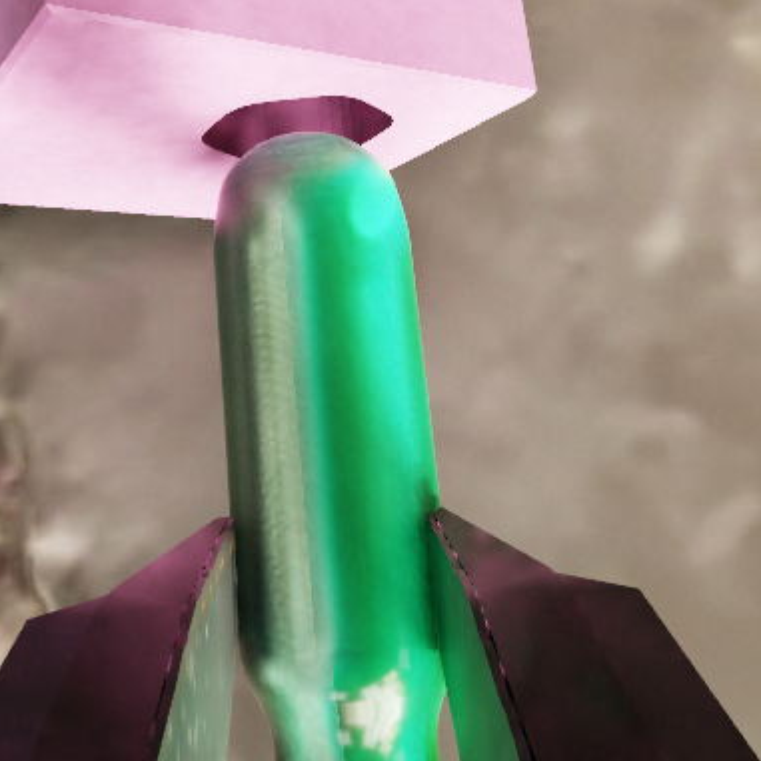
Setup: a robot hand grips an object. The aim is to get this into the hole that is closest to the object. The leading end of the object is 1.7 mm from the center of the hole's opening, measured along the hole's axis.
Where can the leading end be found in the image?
[300, 138]
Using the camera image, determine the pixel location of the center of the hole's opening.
[297, 131]
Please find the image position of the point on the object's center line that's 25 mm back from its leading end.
[319, 360]
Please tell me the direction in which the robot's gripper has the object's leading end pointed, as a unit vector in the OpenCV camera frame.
[-0.08, -0.96, 0.27]
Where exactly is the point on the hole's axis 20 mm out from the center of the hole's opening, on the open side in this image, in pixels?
[313, 302]
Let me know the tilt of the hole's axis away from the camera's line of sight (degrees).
70 degrees
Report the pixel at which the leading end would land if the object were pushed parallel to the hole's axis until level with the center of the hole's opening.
[299, 124]
